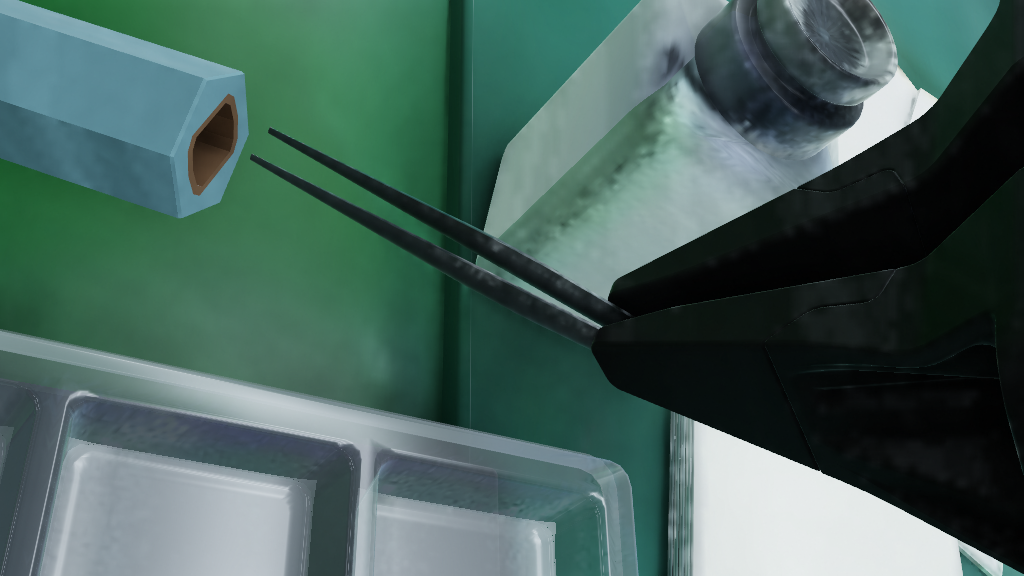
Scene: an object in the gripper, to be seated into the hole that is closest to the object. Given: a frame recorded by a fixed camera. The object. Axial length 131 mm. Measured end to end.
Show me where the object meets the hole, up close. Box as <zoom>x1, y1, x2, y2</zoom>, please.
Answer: <zoom>70, 0, 460, 390</zoom>
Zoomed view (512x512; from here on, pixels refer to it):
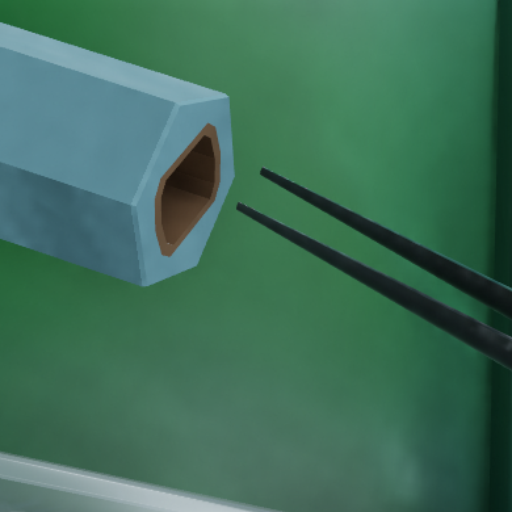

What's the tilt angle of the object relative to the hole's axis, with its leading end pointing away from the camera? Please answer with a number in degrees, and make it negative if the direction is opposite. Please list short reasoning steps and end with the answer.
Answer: If it were straight, the object would be seen about 69° from end-on
It's seen about 80° from end-on
Its rear end leans 80 - 69 = 11° farther from the camera, so its leading end points closer to the camera
Answer: -11

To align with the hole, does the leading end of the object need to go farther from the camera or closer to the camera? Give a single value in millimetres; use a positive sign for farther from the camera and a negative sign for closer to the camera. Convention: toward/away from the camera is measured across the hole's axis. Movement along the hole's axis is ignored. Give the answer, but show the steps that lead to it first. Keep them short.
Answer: Leading end at [249, 187], hole at [188, 190]
Gap along the axis ≈ 10.7 mm
Pushed straight in, it lands at [170, 162]
Its miss has a component of 25.5 px closer to the camera
Scale that way ≈ 3.37 px/mm
Offset = 25.5 / 3.37 = 7.6 mm
Answer: 7.6
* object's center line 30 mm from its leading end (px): [465, 304]
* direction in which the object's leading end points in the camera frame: [-0.88, -0.47, -0.08]
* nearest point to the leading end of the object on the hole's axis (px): [264, 215]
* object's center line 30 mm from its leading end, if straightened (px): [477, 262]
